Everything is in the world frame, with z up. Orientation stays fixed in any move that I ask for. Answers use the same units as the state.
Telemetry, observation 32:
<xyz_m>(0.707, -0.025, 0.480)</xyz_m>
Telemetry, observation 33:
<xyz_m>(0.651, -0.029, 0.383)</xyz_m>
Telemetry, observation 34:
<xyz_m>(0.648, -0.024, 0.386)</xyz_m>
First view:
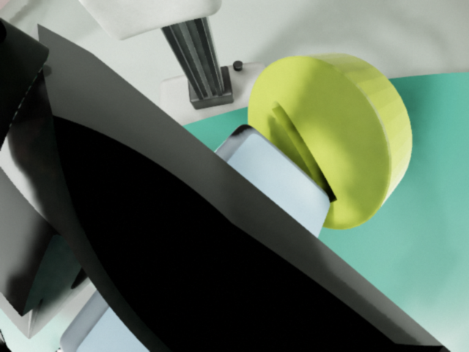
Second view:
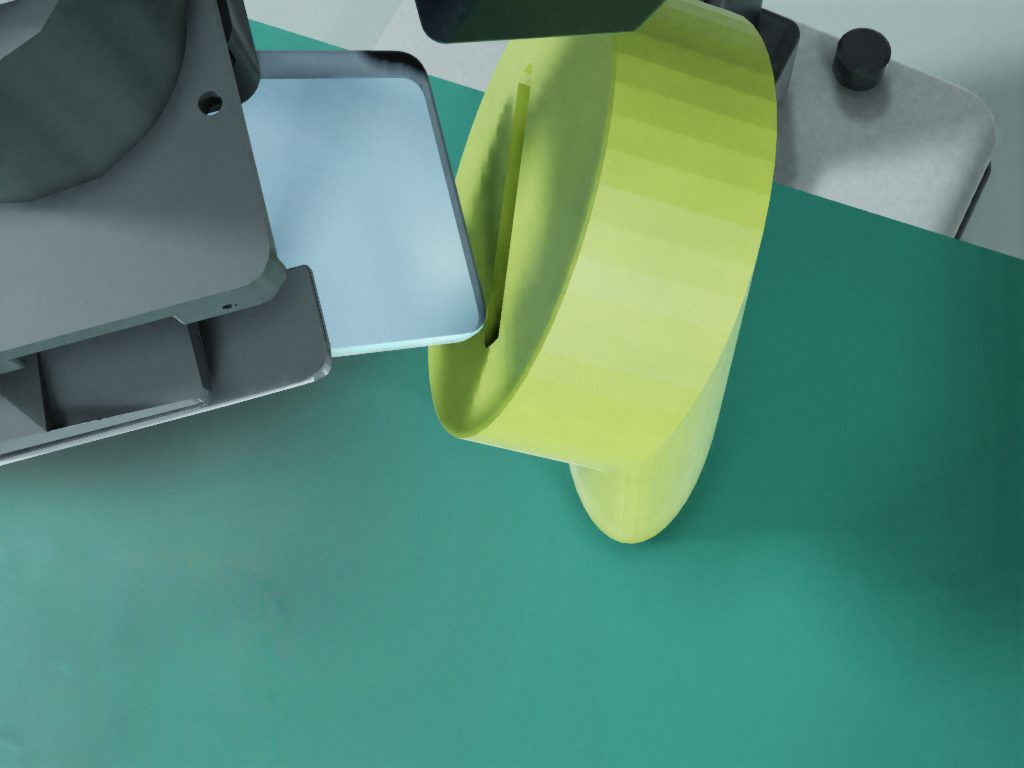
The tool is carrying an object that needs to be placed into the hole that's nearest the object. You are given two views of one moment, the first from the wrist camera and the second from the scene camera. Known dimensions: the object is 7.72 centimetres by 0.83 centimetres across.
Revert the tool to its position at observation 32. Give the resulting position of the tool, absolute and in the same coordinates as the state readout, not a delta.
(0.707, -0.025, 0.480)

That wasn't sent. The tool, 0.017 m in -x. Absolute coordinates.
(0.631, -0.024, 0.386)
